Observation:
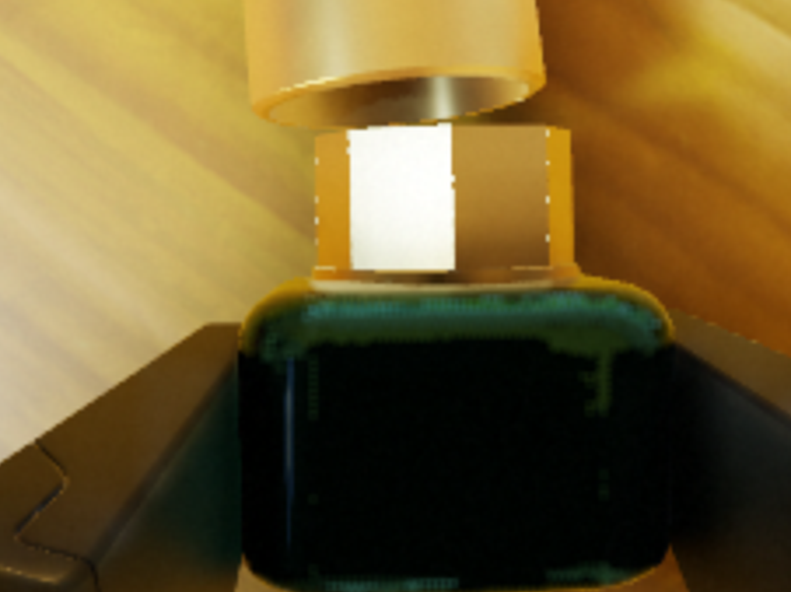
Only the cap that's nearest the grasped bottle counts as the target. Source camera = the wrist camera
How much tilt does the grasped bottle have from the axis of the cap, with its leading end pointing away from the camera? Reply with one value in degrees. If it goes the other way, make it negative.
-3
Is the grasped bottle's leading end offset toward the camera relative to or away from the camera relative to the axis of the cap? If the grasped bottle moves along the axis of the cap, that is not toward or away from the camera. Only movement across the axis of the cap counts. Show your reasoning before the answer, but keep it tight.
Leading end at (443, 129), cap at (399, 103)
Gap along the axis ≈ 3.7 mm
Pushed straight in, it lands at (439, 93)
Its miss has a component of 5.8 px toward the camera
Scale that way ≈ 1.7 px/mm
Offset = 5.8 / 1.7 = 3.4 mm
Answer: toward
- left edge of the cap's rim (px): (269, 117)
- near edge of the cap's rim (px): (393, 78)
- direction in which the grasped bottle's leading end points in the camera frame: [-0.01, -1.00, 0.06]
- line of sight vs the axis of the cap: 80 deg
